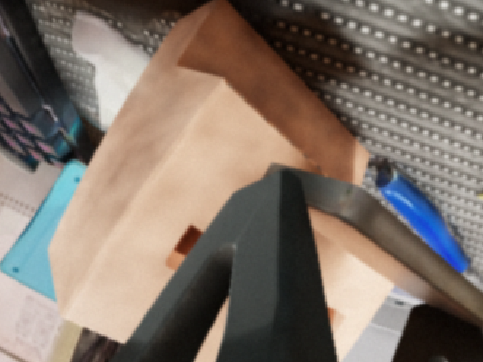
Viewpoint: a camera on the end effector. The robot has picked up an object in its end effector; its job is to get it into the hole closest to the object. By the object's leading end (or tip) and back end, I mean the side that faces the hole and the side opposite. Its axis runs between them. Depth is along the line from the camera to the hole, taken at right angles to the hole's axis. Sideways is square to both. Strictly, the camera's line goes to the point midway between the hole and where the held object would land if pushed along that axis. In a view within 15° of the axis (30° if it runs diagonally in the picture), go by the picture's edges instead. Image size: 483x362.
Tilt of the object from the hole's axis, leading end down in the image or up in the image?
down

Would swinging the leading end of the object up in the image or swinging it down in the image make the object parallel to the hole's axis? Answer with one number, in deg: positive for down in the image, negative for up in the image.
-5.3

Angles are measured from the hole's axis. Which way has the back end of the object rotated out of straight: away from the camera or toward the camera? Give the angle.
Toward the camera, 6.7°

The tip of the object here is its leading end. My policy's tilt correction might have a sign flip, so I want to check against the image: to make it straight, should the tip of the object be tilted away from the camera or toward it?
The tip should be tilted toward the camera.

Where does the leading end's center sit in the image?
[349, 241]

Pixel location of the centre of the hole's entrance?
[269, 296]

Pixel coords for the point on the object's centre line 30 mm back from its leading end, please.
[455, 284]

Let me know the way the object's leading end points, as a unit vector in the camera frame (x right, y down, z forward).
[-0.63, -0.15, 0.76]

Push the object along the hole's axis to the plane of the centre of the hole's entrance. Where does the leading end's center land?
[304, 213]

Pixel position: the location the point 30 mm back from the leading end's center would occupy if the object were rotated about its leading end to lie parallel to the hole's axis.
[453, 305]
